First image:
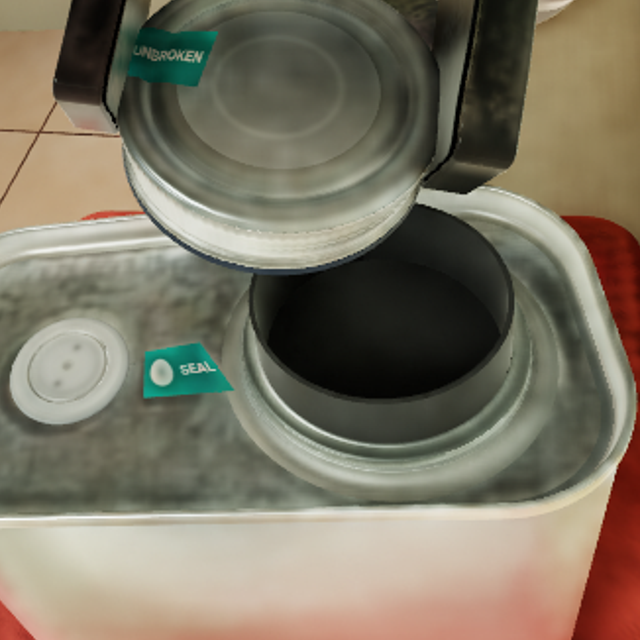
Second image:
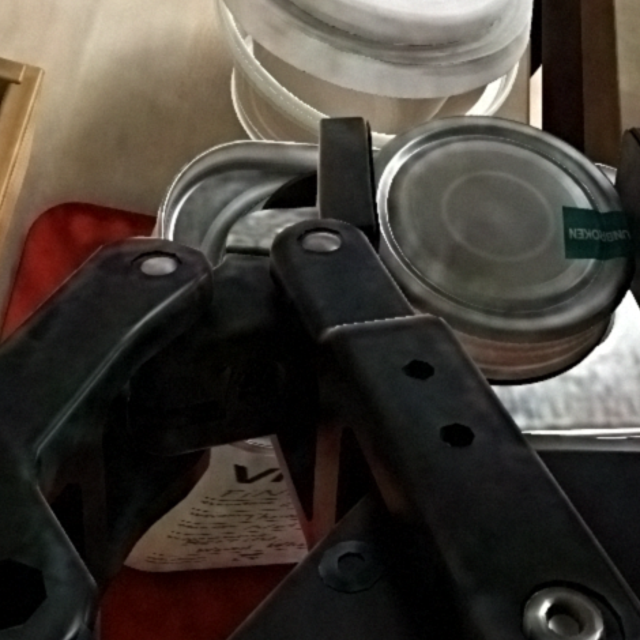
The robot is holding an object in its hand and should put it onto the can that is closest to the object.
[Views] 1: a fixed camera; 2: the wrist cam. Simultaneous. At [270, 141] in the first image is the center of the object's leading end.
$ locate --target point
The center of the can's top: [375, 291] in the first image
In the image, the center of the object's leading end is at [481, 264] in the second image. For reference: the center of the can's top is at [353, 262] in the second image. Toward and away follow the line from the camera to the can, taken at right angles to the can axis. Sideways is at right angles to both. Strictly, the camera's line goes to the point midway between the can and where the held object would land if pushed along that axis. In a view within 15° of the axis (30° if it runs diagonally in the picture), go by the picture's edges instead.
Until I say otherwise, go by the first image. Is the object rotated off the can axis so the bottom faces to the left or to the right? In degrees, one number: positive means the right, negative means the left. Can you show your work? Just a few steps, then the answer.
Bottom at [270, 141]
10 mm back along its center line: [275, 98]
If it were straight, that would be at [260, 88]
The difference has a component of 13.5 px to the right
At about 7.51 px/mm, that's 13.5 / 7.51 = 1.8 mm
Its top leans asin(1.8 / 10) = 10° that way, so its bottom points to the left
Final answer: -10
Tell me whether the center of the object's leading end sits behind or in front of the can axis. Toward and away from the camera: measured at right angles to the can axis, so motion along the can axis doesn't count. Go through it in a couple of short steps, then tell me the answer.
The first image: bottom at [270, 141], can at [375, 291]
The second image: bottom at [481, 264], can at [353, 262]
Let g be the gap along the axis, d the offset away from the first image's camera, and s the offset to the right in the first image
s ≈ -11.8 mm
In the first image it looks 22.3 mm out along the axis: 0.61 g + 0.79 d + 0.05 s = 22.3
In the second image it looks 12.8 mm out along the axis: 0.53 g - 0.6 d - 0.6 s = 12.8
Solving: g = 23.3 mm, d = 11.0 mm
Final answer: Behind
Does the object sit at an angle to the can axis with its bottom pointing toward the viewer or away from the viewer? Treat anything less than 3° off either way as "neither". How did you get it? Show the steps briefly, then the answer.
If it were straight, the object would be seen about 47° from end-on
It's seen about 35° from end-on
Its top leans 47 - 35 = 12° toward the viewer, so its bottom points away from the viewer
Final answer: Away
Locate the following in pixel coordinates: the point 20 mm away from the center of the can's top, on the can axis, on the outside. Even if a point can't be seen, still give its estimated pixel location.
[366, 201]
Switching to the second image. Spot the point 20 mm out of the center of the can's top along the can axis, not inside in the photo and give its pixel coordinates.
[394, 211]
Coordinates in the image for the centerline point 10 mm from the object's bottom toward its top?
[494, 225]
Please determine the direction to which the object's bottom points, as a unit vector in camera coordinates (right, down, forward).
[-0.10, 0.73, 0.67]
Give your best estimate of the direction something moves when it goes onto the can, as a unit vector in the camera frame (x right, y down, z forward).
[-0.32, 0.57, 0.76]
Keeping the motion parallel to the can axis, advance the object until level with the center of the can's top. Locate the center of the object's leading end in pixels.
[425, 319]
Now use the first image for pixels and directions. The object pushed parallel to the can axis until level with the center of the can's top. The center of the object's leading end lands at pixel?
[290, 246]
